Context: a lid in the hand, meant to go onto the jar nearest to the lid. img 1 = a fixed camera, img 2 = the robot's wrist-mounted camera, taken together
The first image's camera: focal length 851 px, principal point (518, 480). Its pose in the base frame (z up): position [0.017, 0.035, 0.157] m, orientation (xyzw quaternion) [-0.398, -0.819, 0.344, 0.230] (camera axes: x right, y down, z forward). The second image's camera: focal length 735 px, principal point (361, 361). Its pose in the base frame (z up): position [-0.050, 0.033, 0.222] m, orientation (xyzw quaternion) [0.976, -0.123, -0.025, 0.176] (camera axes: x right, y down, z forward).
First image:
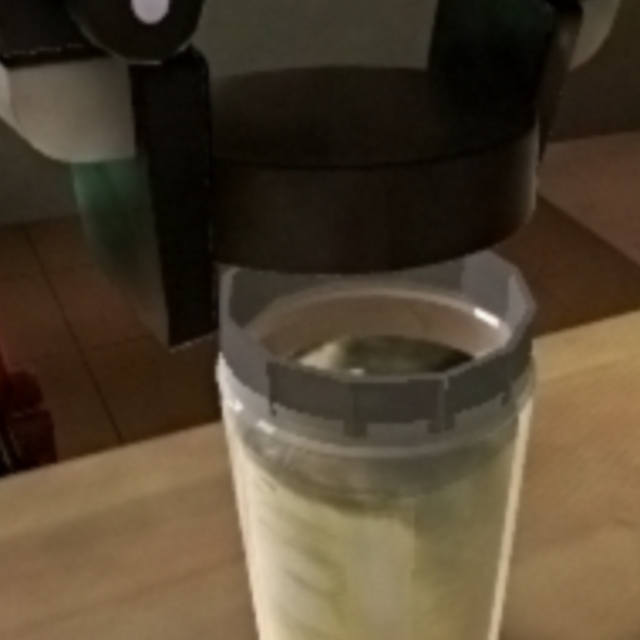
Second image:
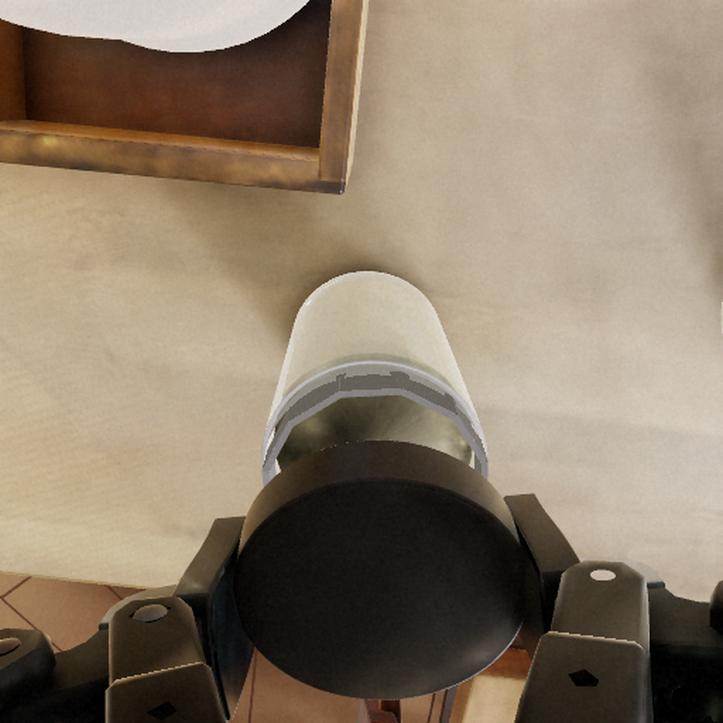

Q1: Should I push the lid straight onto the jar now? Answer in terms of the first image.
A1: Not yet. Tilt the lid's back end 4 degrees right and 4 degrees towards the camera, pivoting on its leading end. Move the lid 4.0 mm right and 5.2 mm towards the camera. Then guide it straight on.
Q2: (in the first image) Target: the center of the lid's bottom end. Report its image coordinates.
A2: (351, 203)
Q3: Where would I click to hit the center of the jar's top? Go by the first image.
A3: (381, 291)
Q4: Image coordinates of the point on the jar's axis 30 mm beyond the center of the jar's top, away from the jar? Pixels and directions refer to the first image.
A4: (380, 74)
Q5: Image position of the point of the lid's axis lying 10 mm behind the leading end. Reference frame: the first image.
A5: (345, 130)
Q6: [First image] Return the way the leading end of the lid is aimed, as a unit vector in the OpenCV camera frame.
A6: [-0.03, 0.79, 0.62]
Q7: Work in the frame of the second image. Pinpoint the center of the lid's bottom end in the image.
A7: (379, 552)
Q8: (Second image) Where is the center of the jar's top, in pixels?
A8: (375, 492)
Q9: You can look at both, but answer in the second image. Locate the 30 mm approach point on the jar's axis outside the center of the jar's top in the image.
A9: (377, 588)
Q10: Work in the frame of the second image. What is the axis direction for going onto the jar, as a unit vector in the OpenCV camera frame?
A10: [0.01, -0.35, 0.94]
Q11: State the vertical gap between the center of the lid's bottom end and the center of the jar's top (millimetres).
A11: 10.9 mm
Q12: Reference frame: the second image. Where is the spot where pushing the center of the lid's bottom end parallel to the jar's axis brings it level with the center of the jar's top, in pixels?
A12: (378, 520)
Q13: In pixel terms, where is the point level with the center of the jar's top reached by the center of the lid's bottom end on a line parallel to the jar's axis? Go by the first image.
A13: (353, 273)
